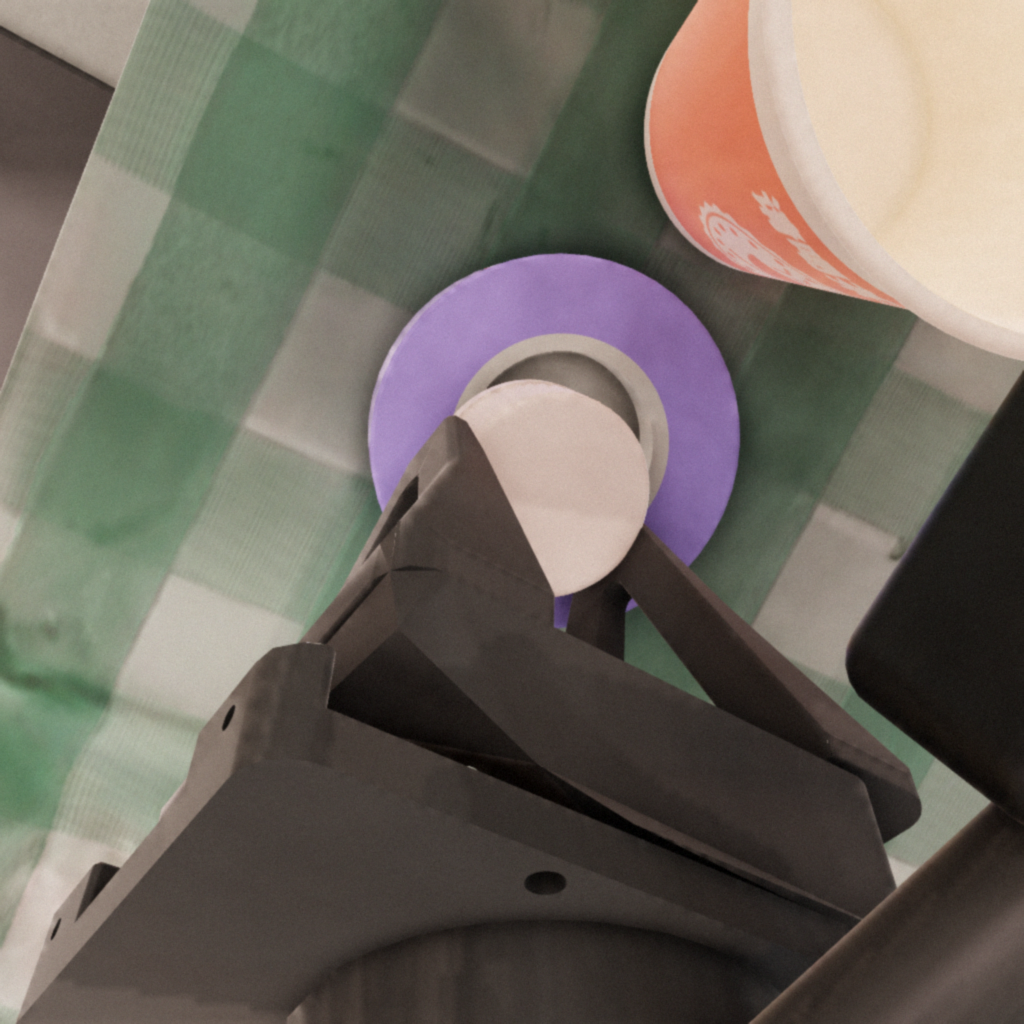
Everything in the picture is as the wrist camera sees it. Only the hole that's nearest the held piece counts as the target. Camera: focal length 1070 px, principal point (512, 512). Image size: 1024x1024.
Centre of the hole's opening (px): (560, 447)
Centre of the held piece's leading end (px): (525, 480)
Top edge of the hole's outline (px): (561, 350)
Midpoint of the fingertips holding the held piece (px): (526, 489)
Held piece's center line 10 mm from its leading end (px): (542, 490)
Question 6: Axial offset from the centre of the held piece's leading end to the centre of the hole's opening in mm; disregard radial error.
Can't tell exactly from nearly end-on: about 8 to 31 mm. A side view would help.
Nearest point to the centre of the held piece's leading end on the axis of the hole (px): (576, 457)
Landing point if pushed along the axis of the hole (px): (512, 468)
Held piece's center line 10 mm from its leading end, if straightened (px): (534, 489)
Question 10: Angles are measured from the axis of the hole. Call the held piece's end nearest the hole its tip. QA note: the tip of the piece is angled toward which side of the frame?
Left
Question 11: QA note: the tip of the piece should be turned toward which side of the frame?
Right
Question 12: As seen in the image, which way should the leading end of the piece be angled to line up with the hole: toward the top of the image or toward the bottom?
bottom
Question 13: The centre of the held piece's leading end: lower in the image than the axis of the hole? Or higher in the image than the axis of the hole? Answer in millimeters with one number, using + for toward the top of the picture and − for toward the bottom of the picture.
-4
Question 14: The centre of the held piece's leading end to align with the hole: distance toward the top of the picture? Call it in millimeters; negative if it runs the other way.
4
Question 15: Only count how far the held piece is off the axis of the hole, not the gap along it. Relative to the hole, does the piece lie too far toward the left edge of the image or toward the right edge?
It lies too far toward the left edge.
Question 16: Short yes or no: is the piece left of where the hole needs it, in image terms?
Yes
